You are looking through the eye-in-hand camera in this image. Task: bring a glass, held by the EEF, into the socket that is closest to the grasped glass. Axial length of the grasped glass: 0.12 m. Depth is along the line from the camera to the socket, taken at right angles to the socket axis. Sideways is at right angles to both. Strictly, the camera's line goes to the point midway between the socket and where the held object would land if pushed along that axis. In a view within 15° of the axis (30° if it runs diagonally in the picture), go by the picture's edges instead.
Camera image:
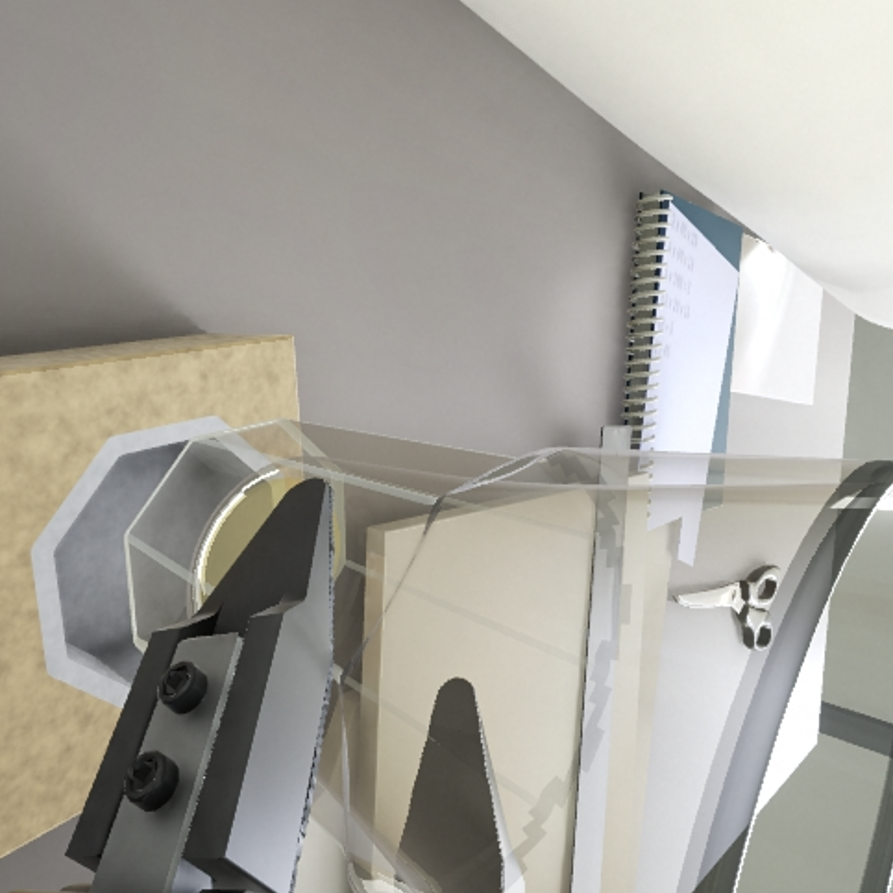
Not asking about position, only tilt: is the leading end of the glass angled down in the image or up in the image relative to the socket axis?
up

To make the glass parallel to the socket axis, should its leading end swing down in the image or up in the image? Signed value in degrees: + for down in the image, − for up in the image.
3

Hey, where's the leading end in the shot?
(243, 547)

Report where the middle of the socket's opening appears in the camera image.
(179, 562)

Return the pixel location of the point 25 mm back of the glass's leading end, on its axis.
(310, 581)

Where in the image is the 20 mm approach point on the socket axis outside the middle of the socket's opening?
(223, 582)

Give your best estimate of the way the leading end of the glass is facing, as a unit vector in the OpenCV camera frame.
[-0.67, -0.13, 0.74]

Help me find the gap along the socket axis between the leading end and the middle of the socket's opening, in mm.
24

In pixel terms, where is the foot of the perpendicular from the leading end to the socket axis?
(234, 587)

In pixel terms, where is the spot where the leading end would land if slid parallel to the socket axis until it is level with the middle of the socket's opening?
(187, 526)

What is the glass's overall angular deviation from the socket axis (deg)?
3
